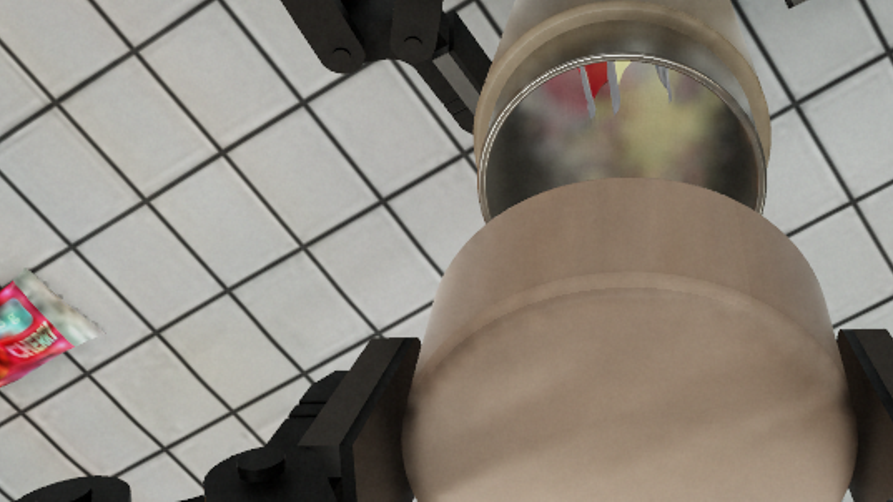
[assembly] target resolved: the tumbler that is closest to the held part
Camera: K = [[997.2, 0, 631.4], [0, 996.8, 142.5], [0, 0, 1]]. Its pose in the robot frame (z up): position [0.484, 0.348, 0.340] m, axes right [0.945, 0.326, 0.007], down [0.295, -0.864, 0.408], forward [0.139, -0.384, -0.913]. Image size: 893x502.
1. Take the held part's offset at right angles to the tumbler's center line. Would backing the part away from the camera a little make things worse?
Yes
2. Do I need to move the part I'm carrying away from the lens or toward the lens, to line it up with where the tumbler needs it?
I need to move it toward the lens.
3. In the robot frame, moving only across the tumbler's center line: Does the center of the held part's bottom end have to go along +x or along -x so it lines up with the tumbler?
-x
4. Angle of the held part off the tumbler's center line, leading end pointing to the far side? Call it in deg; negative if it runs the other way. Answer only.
-5.7
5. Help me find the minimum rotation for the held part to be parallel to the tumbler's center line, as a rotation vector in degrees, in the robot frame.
[-5, -2, 0]
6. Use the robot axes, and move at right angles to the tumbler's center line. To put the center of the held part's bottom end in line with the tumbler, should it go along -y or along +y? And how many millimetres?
6.7 mm +y
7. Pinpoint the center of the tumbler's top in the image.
[622, 189]
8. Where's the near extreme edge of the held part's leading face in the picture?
[629, 174]
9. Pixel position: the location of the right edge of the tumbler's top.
[768, 189]
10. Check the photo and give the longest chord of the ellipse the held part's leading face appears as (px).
398
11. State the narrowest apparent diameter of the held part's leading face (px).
306
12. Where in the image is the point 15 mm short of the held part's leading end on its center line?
[629, 411]
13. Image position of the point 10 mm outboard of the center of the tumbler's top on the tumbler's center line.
[622, 214]
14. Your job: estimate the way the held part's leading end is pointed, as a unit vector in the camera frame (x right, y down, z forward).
[0.00, -0.50, 0.87]
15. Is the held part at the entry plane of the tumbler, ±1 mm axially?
no
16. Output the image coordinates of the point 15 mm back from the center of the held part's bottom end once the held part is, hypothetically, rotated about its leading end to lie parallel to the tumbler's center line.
[630, 404]
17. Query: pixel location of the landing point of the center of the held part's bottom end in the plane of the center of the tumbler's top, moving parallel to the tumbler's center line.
[628, 223]
